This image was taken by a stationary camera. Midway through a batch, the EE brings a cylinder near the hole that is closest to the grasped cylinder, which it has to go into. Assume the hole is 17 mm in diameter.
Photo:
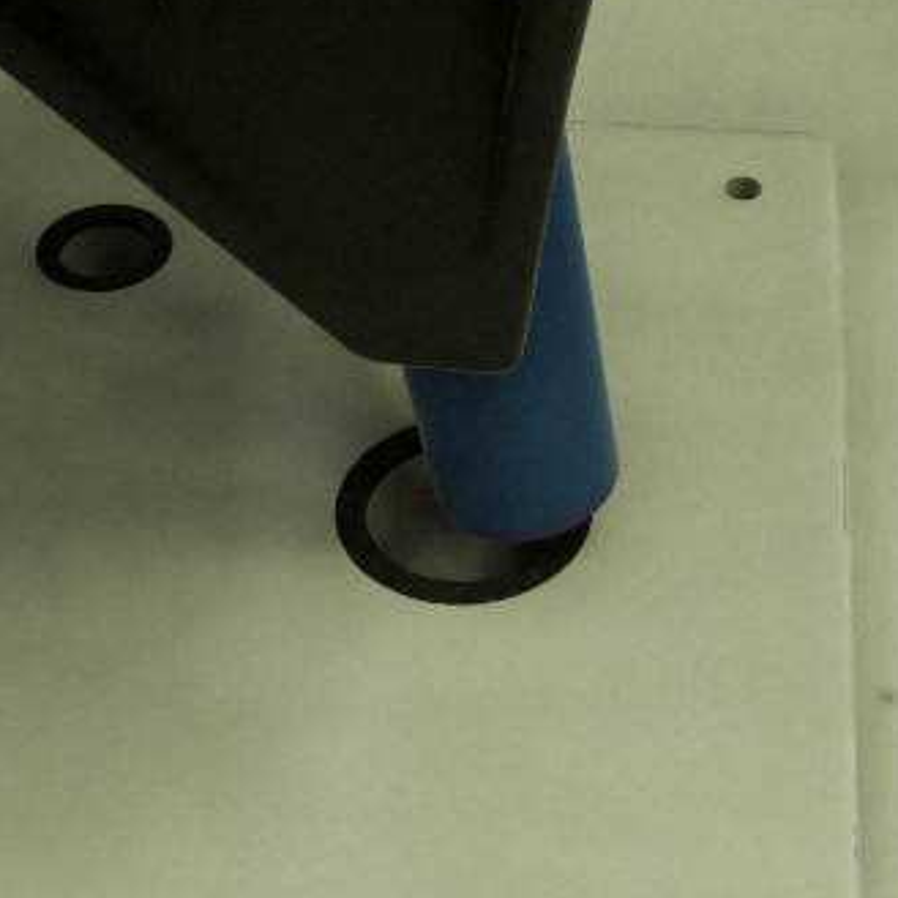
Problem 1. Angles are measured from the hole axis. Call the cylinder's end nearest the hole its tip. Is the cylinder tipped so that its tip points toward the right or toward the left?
Its tip points toward the right.

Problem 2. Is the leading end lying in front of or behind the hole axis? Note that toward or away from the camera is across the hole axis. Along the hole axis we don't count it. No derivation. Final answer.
in front
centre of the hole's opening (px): (464, 507)
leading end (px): (527, 476)
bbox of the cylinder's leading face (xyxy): [434, 410, 620, 545]
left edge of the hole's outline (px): (364, 510)
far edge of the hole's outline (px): (462, 436)
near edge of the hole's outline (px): (466, 581)
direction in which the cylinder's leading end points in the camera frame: [0.10, 0.63, 0.77]
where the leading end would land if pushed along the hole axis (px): (528, 510)
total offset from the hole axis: 5.6 mm
